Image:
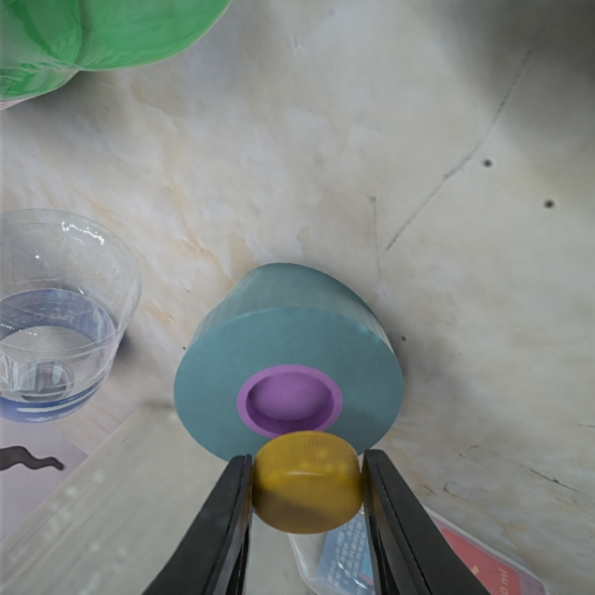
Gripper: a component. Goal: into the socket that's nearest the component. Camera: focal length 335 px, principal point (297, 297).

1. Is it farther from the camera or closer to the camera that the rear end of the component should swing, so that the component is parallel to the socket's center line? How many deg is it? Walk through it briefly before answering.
Leading end at (306, 466)
10 mm back along its center line: (308, 502)
If it were straight, that would be at (307, 502)
The difference has a component of 0.1 px closer to the camera
At about 2.23 px/mm, that's 0.1 / 2.23 = 0.0 mm
Its rear end leans asin(0.0 / 10) = 0° that way
Answer: 0°
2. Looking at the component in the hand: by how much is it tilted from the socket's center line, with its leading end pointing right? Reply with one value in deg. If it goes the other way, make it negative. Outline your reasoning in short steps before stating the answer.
Leading end at (306, 466)
10 mm back along its center line: (308, 502)
If it were straight, that would be at (307, 502)
The difference has a component of 0.1 px right
At about 3.89 px/mm, that's 0.1 / 3.89 = 0.0 mm
Its rear end leans asin(0.0 / 10) = 0° that way
Answer: 0
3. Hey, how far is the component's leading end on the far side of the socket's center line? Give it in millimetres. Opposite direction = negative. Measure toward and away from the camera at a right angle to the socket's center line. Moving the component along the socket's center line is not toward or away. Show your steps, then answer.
Leading end at (306, 466), socket at (289, 405)
Gap along the axis ≈ 24.5 mm
Pushed straight in, it lands at (302, 400)
Its miss has a component of 4.3 px closer to the camera
Scale that way ≈ 2.06 px/mm
Offset = 4.3 / 2.06 = 2.1 mm
Answer: -2.1
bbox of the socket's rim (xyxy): [245, 371, 334, 435]
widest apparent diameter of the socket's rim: 88 px
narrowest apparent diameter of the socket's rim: 63 px
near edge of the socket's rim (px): (288, 371)
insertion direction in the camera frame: [-0.03, -0.49, 0.87]
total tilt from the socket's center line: 0°
